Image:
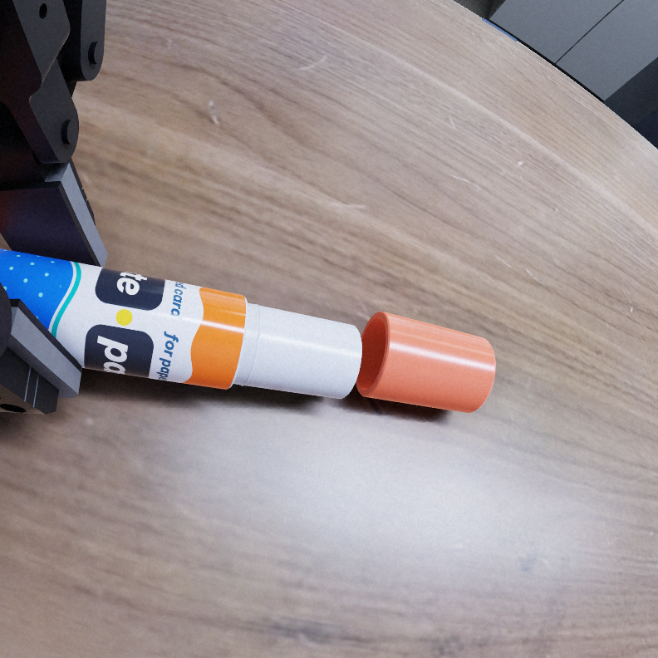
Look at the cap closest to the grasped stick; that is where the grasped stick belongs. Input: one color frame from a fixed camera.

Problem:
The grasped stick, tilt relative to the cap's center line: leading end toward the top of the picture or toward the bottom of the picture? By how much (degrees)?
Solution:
up, 1°

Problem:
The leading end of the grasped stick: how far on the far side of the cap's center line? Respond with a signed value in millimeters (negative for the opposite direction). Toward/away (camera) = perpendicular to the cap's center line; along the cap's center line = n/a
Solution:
-3

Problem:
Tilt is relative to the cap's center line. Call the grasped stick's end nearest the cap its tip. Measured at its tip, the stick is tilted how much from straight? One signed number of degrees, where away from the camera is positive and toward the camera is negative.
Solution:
+6°

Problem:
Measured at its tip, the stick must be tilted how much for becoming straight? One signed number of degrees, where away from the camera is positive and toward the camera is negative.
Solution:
-6°

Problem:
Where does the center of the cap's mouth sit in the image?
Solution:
(370, 353)

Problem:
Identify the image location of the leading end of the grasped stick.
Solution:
(345, 361)

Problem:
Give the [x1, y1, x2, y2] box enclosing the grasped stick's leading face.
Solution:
[330, 325, 362, 399]

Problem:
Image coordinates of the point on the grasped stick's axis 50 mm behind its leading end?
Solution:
(164, 330)

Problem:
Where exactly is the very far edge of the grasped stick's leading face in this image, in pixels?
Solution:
(332, 358)

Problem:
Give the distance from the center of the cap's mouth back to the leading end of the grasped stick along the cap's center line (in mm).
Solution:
8 mm

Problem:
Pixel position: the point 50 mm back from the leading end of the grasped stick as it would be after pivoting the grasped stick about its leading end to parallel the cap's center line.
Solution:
(165, 326)

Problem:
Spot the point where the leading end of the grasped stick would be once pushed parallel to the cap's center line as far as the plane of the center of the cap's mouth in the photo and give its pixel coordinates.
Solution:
(371, 367)
